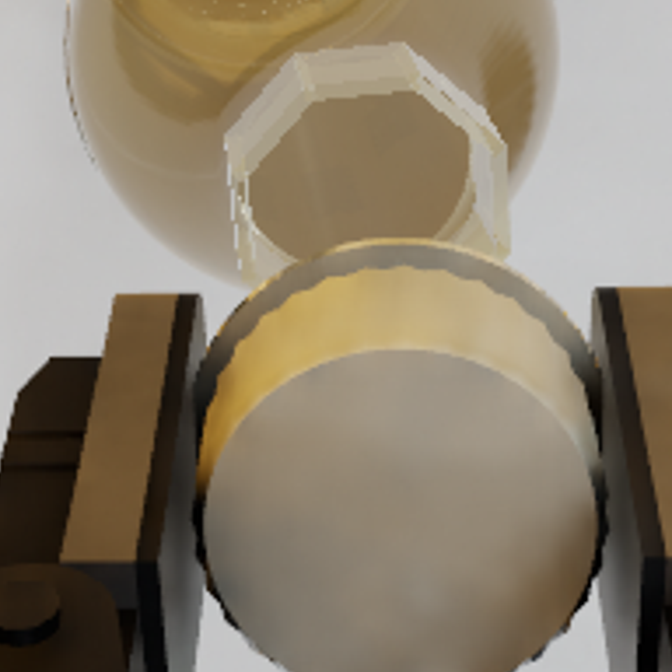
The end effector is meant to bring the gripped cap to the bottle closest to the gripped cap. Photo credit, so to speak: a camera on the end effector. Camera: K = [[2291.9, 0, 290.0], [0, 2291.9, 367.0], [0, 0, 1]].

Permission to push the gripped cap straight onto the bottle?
No. Swing the gripped cap's tail end 6.6 degrees to the right, pivoting on its leading end. Move the gripped cap 4.0 mm to the right and 7.4 mm nearer to the camera. Then guide it straight on.
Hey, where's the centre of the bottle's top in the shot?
(372, 213)
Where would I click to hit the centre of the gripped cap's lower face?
(398, 438)
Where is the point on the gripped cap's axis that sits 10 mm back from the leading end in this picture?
(399, 493)
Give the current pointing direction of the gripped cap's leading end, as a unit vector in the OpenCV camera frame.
[0.04, -0.38, 0.92]
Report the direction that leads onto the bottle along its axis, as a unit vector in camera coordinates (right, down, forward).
[-0.08, -0.36, 0.93]
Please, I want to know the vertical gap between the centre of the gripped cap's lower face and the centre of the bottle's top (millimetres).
32.1
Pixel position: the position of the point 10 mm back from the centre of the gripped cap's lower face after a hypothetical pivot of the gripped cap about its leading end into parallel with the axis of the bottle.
(414, 491)
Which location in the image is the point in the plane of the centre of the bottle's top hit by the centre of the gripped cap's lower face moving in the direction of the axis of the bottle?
(355, 300)
